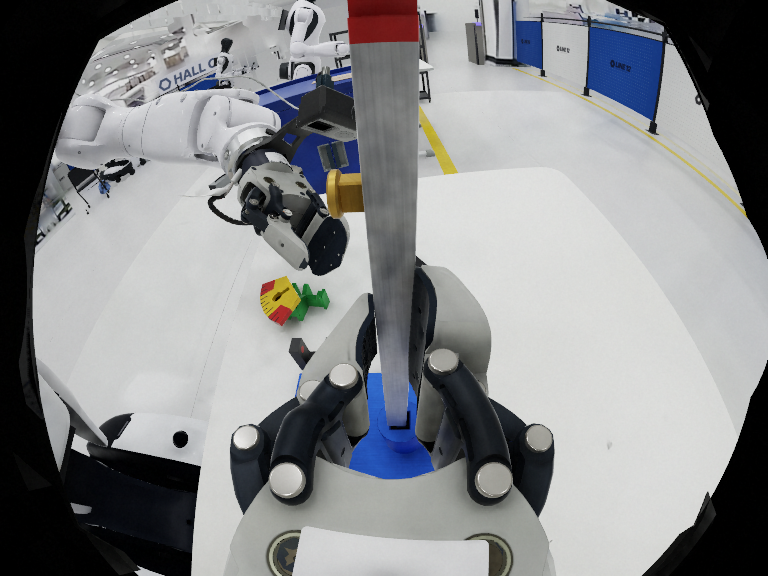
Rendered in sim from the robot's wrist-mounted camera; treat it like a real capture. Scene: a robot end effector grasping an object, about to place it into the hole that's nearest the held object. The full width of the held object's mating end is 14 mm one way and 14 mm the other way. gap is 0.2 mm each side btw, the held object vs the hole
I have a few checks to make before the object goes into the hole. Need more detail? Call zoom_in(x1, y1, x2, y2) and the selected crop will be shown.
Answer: zoom_in(330, 390, 430, 490)
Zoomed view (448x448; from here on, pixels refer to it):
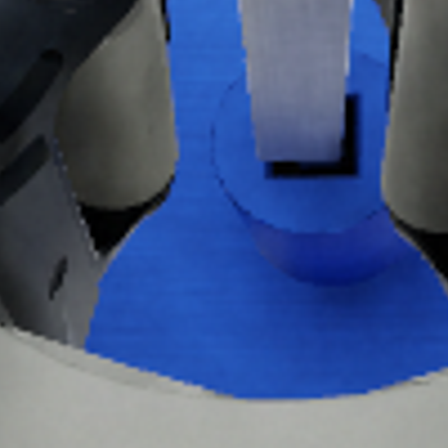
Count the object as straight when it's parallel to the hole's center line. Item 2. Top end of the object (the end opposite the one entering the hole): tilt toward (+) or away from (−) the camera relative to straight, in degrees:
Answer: 4°
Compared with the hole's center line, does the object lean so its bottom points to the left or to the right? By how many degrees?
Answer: left, 5°
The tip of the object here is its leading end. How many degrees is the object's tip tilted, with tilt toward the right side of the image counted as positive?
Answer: -5°
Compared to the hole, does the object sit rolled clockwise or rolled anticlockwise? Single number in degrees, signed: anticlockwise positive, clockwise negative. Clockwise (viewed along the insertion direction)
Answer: 2
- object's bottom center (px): [298, 122]
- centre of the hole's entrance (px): [313, 136]
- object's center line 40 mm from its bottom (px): [296, 38]
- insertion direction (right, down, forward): [0.15, 0.68, 0.72]
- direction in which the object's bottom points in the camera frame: [0.04, 0.66, 0.75]
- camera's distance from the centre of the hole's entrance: 25.3 cm
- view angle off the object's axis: 18°
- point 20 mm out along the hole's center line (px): [300, 96]
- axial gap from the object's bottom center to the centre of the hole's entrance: 7.6 mm
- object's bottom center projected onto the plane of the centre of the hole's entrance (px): [303, 137]
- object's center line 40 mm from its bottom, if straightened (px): [266, 31]
